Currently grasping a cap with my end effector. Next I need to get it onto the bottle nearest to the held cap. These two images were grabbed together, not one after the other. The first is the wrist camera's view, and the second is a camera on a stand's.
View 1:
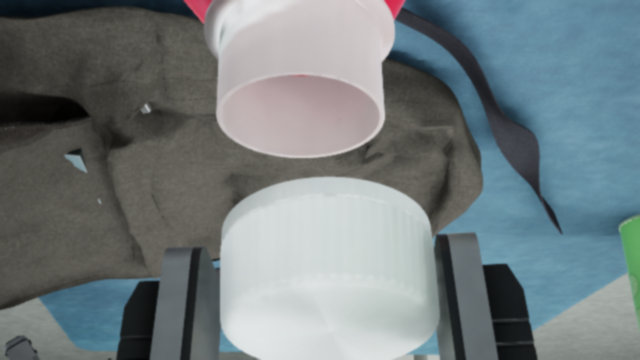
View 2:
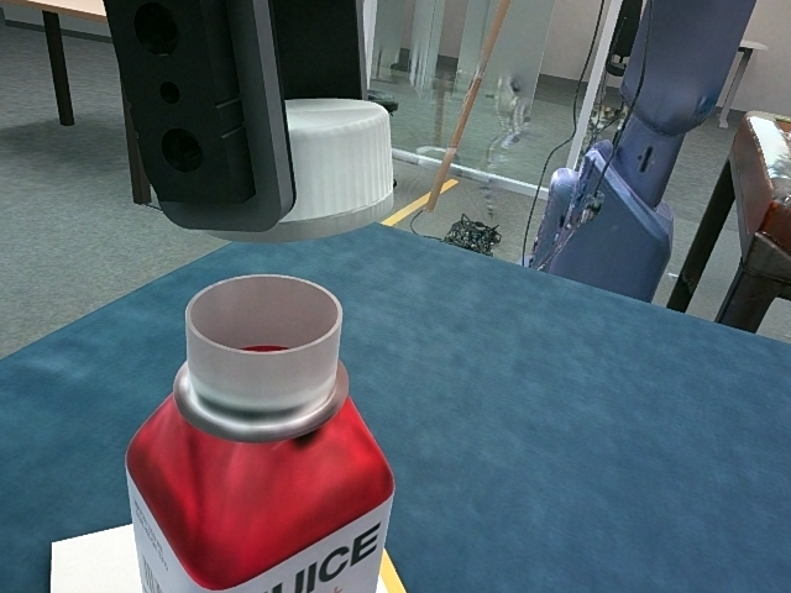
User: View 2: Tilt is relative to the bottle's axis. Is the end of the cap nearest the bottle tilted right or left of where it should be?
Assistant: right

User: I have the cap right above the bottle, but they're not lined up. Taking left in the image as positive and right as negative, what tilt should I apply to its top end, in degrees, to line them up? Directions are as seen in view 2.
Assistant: -9°

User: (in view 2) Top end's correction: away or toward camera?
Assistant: toward

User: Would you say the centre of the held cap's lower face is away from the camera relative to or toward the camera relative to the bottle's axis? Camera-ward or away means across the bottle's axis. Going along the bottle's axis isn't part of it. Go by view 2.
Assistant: Away

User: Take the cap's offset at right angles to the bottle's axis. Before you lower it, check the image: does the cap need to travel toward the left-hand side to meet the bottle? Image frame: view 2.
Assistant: Yes
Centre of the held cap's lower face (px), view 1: (326, 236)
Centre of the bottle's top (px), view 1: (301, 120)
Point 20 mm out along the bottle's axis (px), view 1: (301, 210)
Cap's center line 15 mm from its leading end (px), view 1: (328, 307)
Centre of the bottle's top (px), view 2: (266, 309)
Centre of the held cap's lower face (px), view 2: (296, 208)
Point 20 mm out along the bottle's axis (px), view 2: (267, 228)
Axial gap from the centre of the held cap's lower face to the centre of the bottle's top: 2.37 cm
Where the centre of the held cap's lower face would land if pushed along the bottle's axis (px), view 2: (293, 304)
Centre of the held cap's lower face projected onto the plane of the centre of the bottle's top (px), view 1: (324, 130)

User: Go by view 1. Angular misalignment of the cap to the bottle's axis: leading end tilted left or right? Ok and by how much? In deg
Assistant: Left, 1°

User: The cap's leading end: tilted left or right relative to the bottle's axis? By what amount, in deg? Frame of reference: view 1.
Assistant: Left, 1°

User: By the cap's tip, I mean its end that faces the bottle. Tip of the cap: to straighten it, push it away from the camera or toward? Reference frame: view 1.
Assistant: Toward
